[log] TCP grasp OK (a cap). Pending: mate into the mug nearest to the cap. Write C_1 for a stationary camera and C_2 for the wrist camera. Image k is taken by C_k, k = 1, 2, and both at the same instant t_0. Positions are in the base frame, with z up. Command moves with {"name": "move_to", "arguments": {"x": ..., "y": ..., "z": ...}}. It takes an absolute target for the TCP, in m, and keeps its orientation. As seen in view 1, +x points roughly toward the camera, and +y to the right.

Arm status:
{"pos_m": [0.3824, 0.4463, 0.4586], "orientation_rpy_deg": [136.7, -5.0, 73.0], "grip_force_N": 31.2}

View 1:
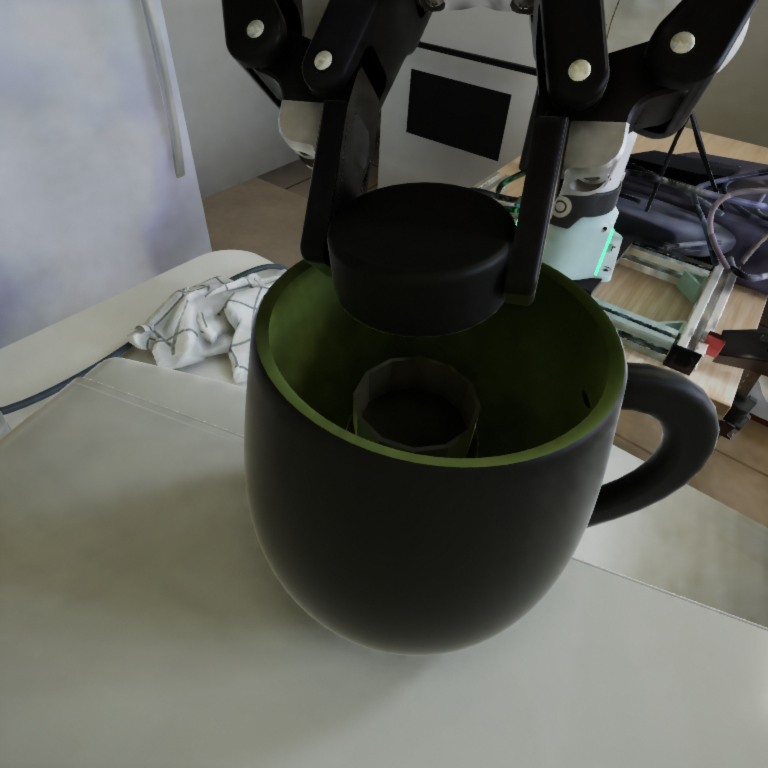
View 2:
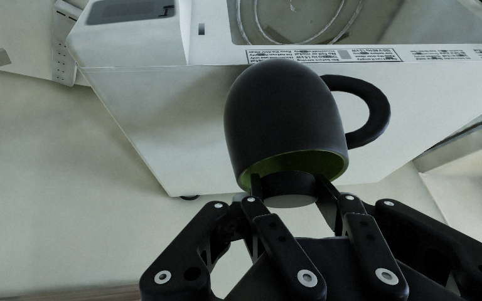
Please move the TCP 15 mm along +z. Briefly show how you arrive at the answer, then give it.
Now at [0.3824, 0.4463, 0.4586]
Move by [0.0000, 0.0000, 0.0150]
x: 0.3824 + 0.0000 = 0.3824
y: 0.4463 + 0.0000 = 0.4463
z: 0.4586 + 0.0150 = 0.4736
Final answer: {"name": "move_to", "arguments": {"x": 0.3824, "y": 0.4463, "z": 0.4736}}
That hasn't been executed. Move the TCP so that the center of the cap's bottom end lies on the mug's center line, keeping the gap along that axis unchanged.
{"name": "move_to", "arguments": {"x": 0.3909, "y": 0.4507, "z": 0.4586}}
